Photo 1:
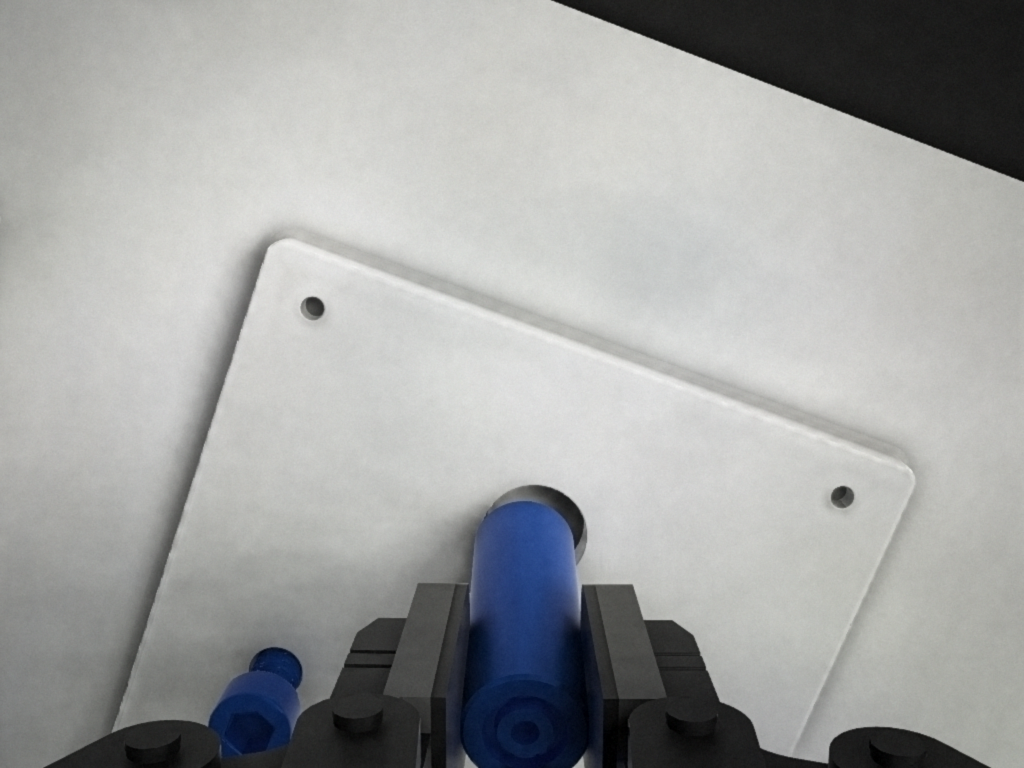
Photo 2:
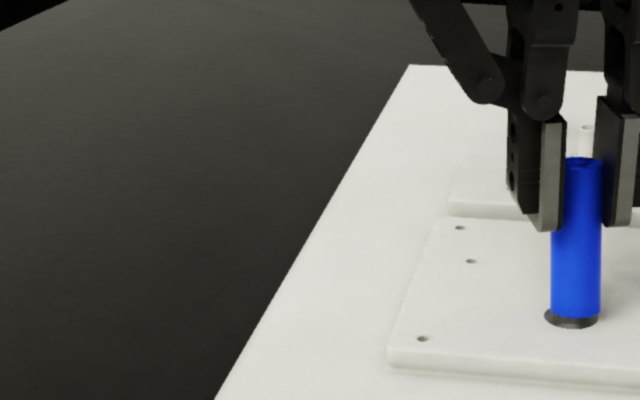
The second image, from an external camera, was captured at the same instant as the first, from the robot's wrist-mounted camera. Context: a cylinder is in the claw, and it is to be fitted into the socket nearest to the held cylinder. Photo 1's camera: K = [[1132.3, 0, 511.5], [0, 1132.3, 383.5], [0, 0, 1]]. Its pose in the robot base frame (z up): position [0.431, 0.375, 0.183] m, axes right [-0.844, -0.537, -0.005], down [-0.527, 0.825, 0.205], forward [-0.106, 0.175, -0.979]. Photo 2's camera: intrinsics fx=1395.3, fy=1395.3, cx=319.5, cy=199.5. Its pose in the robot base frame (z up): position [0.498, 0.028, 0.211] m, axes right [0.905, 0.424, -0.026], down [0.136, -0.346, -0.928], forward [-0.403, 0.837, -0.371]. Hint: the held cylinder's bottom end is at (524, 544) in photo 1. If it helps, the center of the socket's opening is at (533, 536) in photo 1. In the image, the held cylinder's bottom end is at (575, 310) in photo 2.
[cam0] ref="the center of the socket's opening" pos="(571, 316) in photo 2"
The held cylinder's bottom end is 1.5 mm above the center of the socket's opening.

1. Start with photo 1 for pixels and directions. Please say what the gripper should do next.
Tilt the cylinder's back end 8° closer to the camera, pivoting on its leading end. Move the cylinder 2 mm right and 1 mm closer to the camera. Then push it straight in.
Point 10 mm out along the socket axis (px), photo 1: (534, 557)
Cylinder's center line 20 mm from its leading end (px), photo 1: (524, 608)
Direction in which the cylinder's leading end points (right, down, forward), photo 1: [0.01, -0.33, 0.94]
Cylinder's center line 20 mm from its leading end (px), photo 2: (575, 251)
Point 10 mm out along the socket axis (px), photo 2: (572, 288)
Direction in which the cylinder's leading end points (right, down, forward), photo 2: [0.04, 0.97, 0.25]
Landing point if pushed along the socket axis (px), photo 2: (575, 314)
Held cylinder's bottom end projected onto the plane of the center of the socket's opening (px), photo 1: (524, 541)
